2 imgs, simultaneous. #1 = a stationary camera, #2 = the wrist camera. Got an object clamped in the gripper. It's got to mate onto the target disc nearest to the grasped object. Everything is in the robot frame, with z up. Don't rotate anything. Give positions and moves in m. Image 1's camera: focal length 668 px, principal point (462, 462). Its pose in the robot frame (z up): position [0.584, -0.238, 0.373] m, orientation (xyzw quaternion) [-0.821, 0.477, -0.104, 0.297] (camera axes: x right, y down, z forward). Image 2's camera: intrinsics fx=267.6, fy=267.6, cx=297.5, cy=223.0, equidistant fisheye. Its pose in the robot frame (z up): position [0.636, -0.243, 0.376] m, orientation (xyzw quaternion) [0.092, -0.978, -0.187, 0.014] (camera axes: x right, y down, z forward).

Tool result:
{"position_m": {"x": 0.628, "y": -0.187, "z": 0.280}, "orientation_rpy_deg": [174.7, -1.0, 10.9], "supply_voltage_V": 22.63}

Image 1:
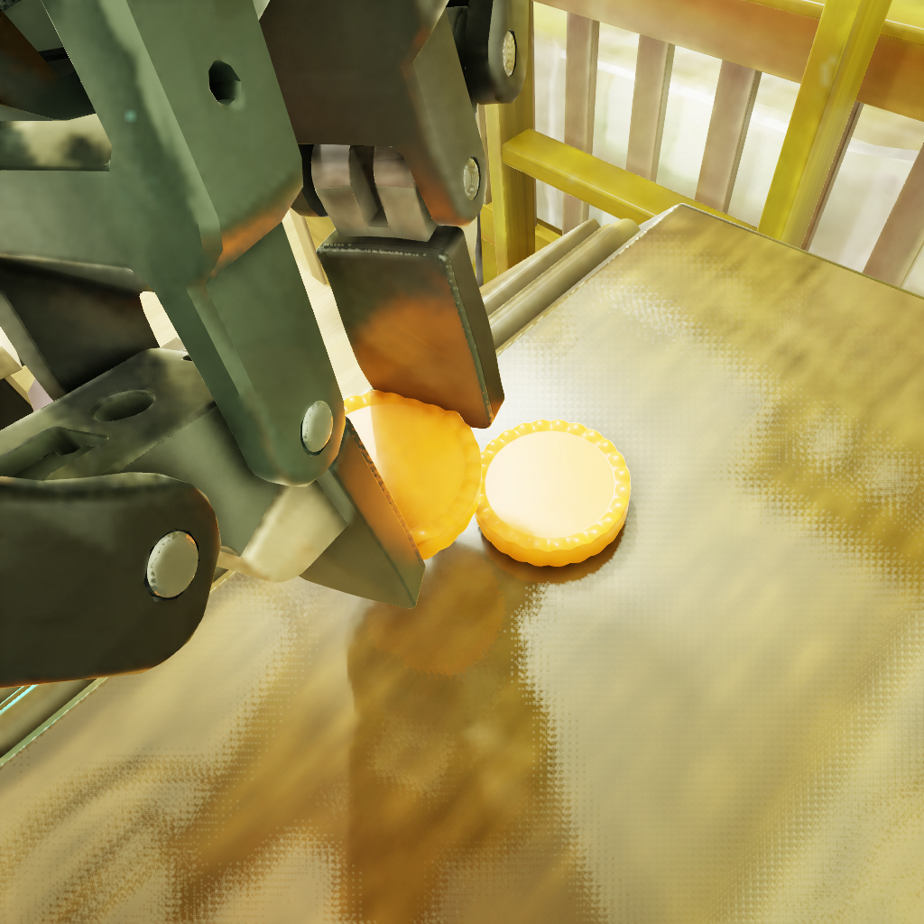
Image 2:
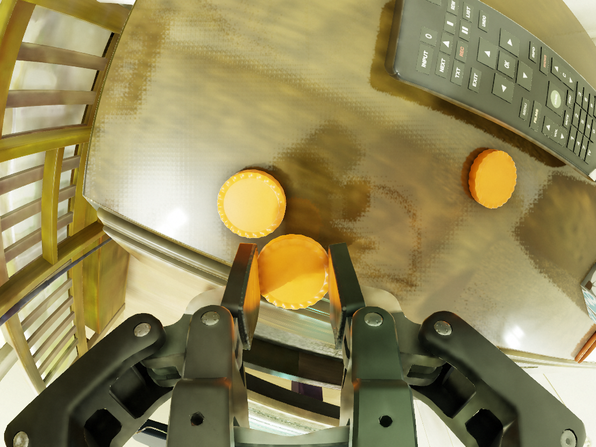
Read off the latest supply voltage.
22.63 V
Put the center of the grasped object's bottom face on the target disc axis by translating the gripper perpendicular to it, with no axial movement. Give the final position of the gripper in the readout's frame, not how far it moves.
{"x": 0.652, "y": -0.206, "z": 0.280}
